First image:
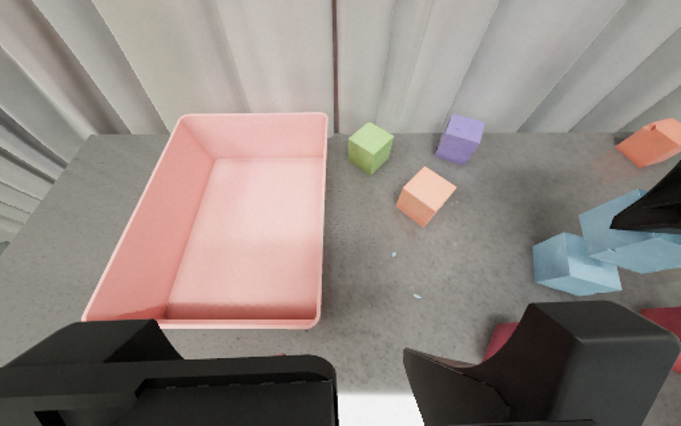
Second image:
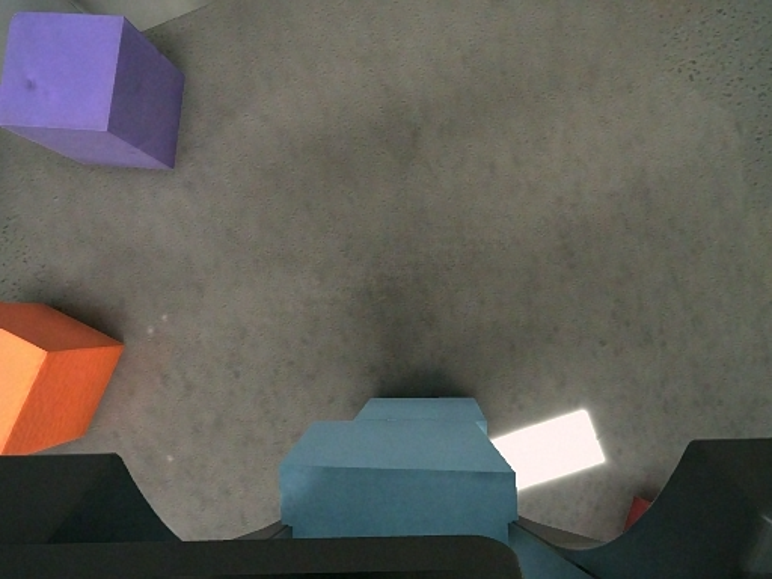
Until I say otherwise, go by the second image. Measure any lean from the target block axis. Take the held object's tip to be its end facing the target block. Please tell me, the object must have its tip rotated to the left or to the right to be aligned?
To the right.
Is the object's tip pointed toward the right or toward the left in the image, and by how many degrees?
Toward the left, 4.6°
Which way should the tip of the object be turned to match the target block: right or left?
Right
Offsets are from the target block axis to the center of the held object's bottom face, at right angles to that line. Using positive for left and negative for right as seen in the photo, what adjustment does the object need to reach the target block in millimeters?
-10 mm
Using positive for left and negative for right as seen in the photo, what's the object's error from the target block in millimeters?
+10 mm
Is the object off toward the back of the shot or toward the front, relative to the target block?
Toward the front
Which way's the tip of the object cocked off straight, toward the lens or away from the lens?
Away
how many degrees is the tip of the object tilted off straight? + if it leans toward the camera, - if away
-2.1°
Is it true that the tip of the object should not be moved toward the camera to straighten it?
No
